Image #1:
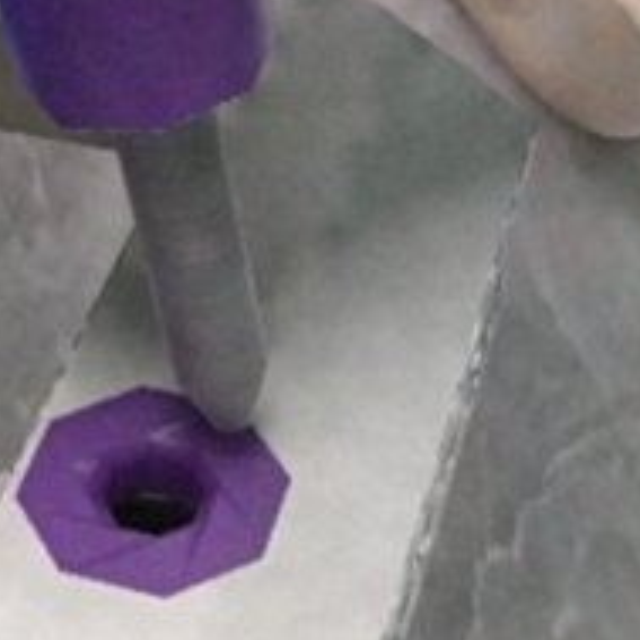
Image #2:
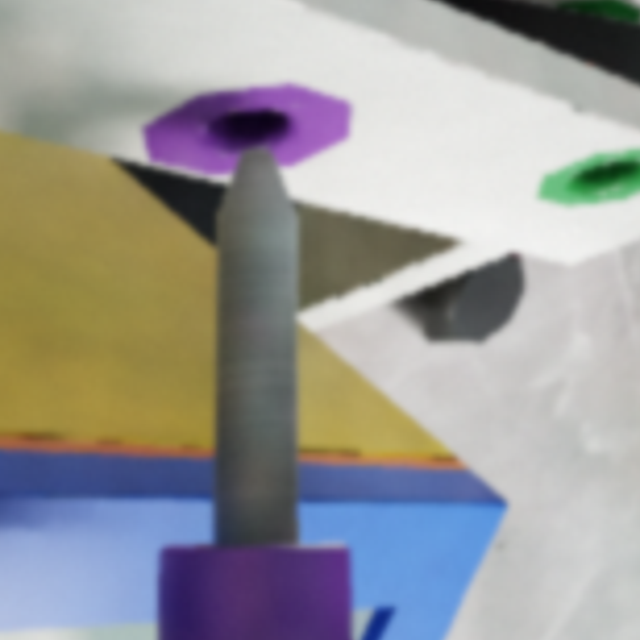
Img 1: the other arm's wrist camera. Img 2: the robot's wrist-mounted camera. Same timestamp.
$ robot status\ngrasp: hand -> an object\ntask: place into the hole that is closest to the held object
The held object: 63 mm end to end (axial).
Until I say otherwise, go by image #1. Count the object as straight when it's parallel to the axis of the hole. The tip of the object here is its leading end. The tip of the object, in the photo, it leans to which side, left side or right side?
right

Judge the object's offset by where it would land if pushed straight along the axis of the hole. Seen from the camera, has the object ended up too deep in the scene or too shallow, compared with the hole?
Too deep

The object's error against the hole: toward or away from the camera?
Away

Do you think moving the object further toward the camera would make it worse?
No

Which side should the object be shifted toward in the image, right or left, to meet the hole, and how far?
Left, 5.1 mm

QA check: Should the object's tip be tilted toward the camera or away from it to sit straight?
The tip should be tilted 2° away from the camera.
